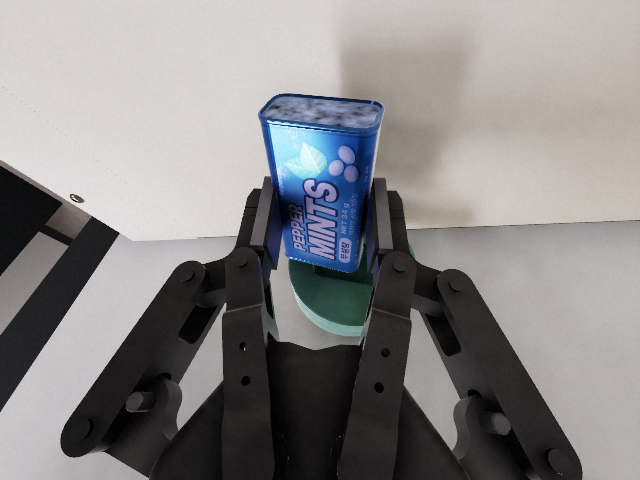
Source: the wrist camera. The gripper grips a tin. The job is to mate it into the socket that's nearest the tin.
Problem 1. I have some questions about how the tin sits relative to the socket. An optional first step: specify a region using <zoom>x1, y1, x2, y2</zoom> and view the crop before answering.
<zoom>180, 30, 490, 340</zoom>
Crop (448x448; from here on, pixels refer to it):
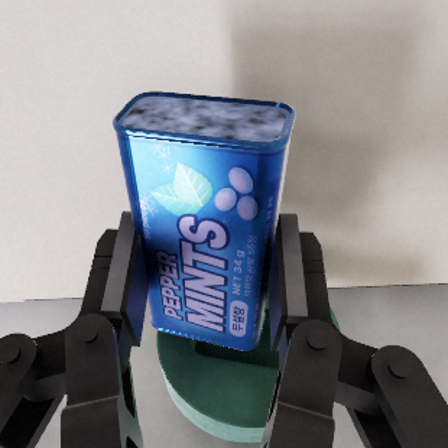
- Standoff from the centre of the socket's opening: 13.1 mm
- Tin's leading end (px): (207, 317)
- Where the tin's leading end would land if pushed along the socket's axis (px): (207, 333)
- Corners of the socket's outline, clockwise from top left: (200, 298), (307, 315), (302, 373), (187, 353)
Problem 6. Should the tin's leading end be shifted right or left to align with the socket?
Right
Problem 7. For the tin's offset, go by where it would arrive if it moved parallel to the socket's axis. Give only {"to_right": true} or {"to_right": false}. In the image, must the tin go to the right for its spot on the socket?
{"to_right": true}
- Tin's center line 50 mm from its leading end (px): (208, 210)
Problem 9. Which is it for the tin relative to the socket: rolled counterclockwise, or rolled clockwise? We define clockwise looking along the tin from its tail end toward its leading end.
Clockwise
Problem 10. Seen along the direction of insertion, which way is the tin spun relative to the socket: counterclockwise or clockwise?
It's spun clockwise.
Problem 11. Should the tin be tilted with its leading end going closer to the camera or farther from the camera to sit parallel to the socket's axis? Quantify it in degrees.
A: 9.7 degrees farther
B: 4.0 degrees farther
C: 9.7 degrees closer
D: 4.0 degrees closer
A
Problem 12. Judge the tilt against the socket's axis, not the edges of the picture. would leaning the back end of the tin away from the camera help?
no
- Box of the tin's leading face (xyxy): [151, 289, 264, 350]
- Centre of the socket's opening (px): (248, 333)
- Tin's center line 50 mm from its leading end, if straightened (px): (206, 230)
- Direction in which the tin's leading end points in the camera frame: [0.01, 0.65, 0.76]
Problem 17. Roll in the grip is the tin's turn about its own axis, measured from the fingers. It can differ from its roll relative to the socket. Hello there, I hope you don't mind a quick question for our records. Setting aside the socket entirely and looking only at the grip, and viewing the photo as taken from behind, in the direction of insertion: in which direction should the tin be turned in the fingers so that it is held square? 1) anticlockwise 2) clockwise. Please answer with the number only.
1
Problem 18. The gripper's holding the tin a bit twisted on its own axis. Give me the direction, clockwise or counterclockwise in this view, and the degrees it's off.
Clockwise, 13.4°
